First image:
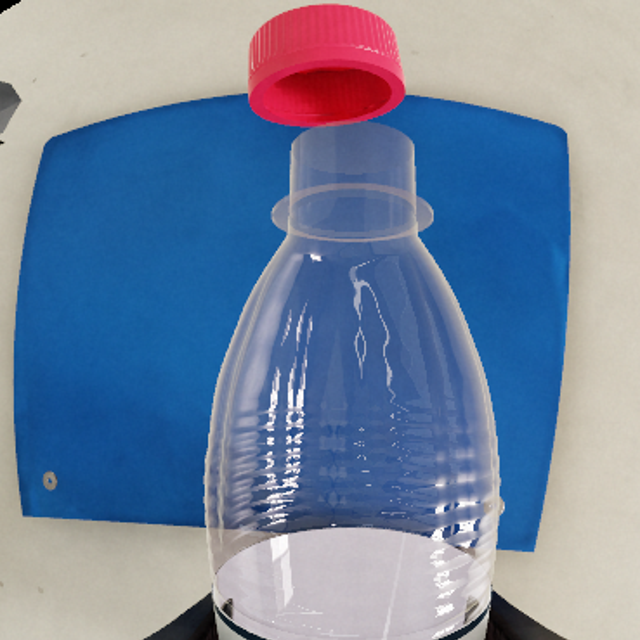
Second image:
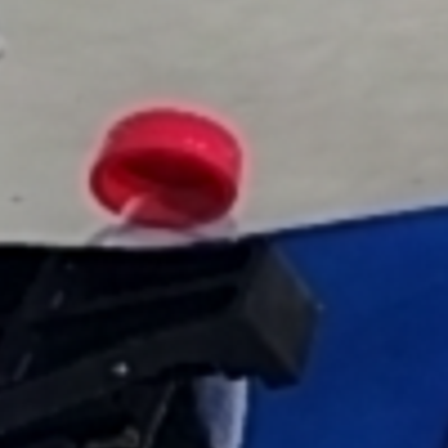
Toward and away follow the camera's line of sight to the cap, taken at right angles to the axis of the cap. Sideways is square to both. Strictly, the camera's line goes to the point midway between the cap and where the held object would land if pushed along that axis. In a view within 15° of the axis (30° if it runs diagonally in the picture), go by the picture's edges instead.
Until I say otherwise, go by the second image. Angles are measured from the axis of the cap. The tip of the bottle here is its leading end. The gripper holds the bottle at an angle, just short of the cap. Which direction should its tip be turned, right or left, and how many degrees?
Left, 7 degrees
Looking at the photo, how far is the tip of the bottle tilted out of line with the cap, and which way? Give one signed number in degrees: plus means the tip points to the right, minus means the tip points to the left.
7°
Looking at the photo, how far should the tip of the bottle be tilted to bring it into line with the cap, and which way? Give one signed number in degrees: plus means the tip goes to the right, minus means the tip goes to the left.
-7°
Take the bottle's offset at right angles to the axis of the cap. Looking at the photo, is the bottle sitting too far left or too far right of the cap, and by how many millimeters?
Too far right, 5.5 mm
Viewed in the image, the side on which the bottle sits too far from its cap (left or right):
Right
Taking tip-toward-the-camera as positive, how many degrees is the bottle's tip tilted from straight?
-3 degrees
